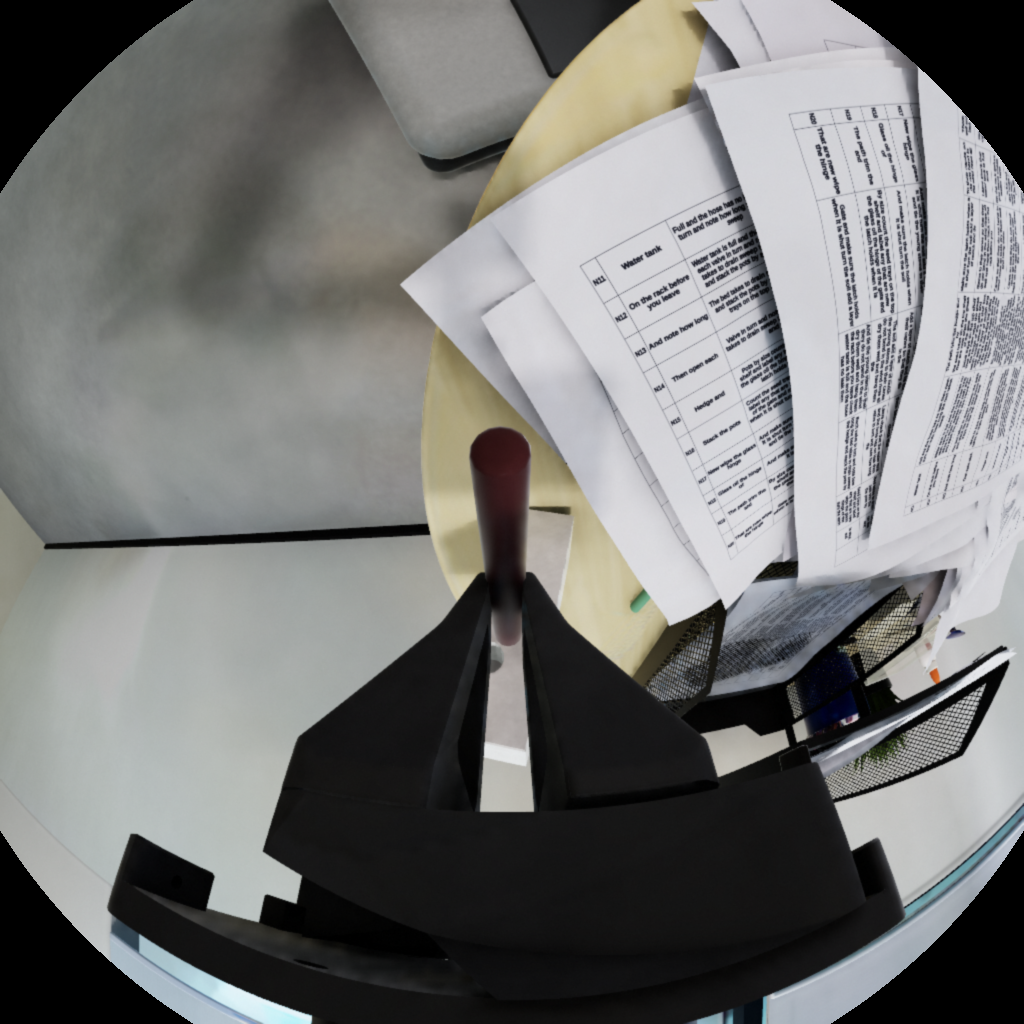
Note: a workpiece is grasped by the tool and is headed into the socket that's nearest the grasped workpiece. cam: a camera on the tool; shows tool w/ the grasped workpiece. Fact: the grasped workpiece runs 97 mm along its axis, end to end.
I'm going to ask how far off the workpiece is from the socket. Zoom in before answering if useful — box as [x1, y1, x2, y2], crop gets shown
[430, 560, 580, 710]
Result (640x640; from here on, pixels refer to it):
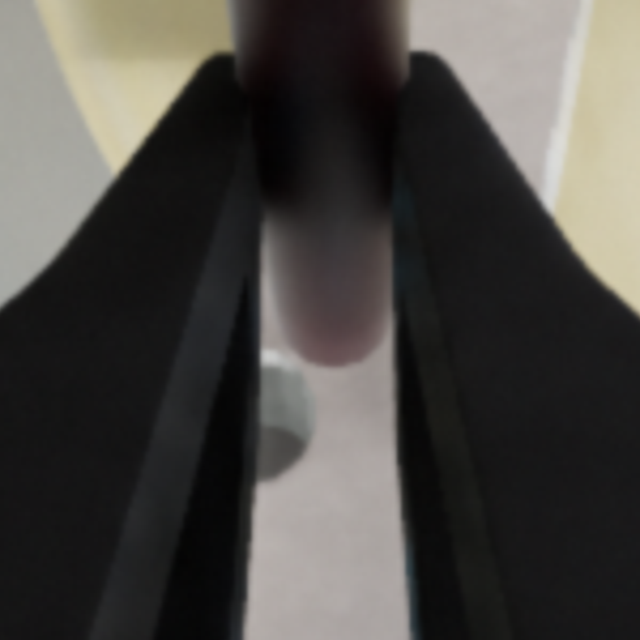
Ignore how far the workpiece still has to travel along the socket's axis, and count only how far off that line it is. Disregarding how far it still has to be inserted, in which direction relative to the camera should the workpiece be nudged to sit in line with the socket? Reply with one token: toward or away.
toward
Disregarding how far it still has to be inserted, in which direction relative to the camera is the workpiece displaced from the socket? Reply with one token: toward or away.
away
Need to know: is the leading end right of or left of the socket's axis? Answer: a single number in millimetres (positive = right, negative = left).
9.2
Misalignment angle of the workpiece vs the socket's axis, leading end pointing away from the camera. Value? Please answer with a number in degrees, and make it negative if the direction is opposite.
9
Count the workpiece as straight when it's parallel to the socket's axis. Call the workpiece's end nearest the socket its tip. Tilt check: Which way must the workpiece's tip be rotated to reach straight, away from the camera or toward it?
The tip must be rotated 9° toward the camera.
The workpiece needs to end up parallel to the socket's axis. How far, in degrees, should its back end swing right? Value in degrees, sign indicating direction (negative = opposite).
0
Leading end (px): (334, 308)
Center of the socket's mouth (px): (246, 414)
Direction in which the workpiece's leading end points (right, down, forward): [0.01, 0.57, 0.82]
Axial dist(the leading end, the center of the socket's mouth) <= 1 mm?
No
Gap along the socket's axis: 16.4 mm
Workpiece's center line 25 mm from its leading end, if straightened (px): (320, 154)
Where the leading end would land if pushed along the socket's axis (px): (341, 387)
